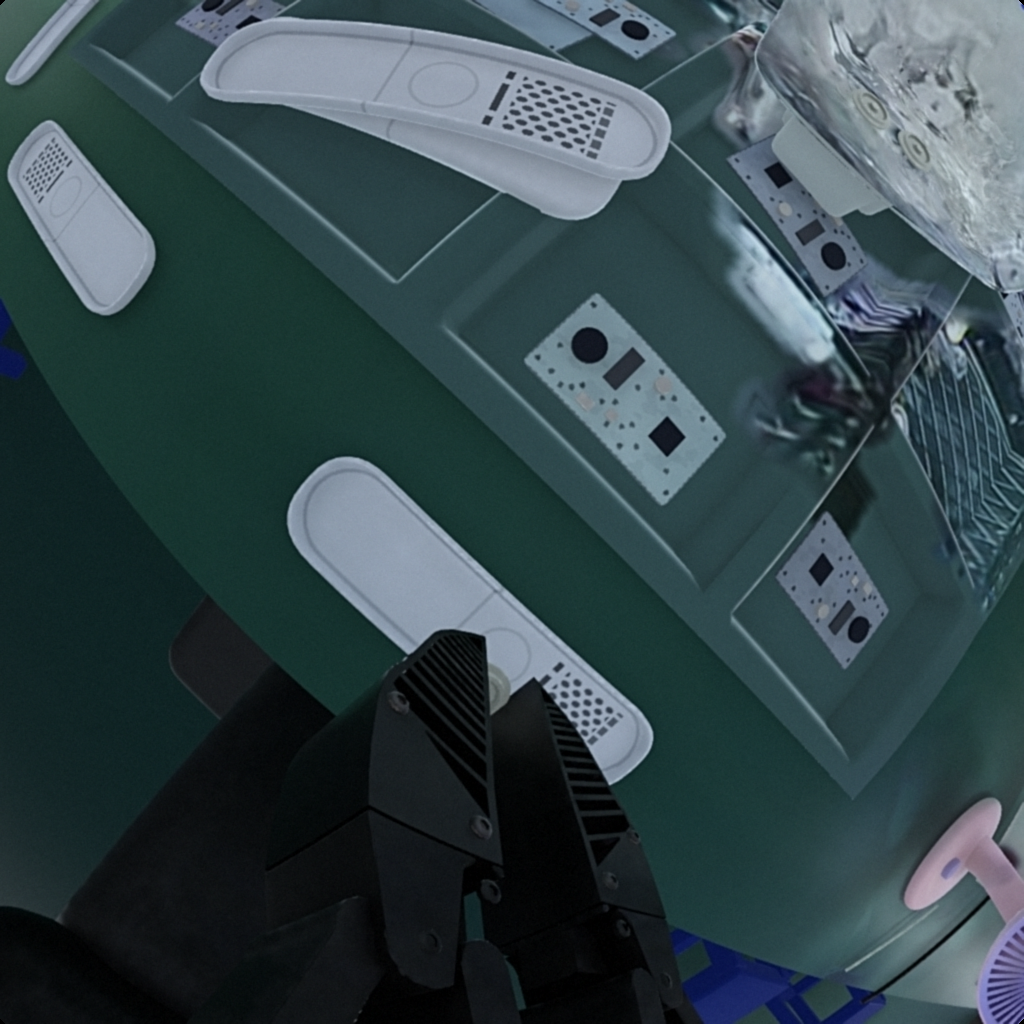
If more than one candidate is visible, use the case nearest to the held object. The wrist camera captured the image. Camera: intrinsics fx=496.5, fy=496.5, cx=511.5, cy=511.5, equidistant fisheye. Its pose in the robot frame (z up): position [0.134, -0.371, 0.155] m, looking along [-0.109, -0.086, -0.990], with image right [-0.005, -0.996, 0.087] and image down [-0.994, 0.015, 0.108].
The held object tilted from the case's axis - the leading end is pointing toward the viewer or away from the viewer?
Toward
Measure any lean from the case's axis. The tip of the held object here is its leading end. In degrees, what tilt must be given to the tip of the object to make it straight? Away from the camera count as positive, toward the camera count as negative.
+13.2°
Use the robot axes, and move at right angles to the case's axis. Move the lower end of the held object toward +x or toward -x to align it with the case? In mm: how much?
3.2 mm -x
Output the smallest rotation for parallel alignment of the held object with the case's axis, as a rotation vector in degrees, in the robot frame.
[-2, 13, 0]
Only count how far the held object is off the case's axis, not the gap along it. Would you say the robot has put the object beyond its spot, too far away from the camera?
No
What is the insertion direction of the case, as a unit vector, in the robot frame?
[0.00, 0.00, -1.00]
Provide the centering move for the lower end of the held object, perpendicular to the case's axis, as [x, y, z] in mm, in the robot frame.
[-3.2, -3.4, 0.0]
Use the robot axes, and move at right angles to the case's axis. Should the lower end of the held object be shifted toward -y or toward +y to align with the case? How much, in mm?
3.4 mm -y
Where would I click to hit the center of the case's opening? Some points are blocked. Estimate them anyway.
[482, 647]
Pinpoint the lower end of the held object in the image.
[473, 689]
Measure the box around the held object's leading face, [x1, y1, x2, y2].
[436, 660, 510, 715]
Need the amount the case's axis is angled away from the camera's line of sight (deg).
21.9
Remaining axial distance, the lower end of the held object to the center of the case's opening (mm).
35.8 mm
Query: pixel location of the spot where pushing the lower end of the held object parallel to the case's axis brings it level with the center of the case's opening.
[471, 638]
